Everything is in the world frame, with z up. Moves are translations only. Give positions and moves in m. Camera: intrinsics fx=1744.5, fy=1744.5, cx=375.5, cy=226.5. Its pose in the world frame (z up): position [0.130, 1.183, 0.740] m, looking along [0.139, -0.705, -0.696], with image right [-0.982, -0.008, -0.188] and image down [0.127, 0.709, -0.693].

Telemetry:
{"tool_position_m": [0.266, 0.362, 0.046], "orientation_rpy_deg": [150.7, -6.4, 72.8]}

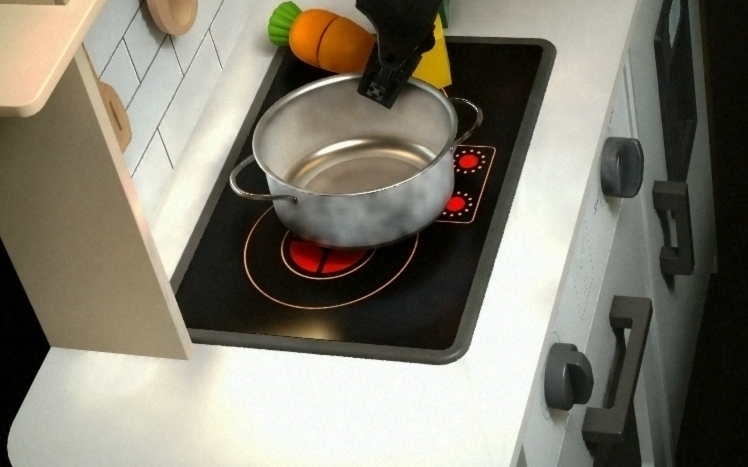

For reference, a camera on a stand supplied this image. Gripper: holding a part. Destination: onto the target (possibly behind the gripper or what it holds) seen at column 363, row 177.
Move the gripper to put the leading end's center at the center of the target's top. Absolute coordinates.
[0.270, 0.332, 0.036]
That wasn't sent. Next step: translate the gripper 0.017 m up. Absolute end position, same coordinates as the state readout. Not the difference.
[0.266, 0.362, 0.063]
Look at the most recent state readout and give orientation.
[150.7, -6.4, 72.8]
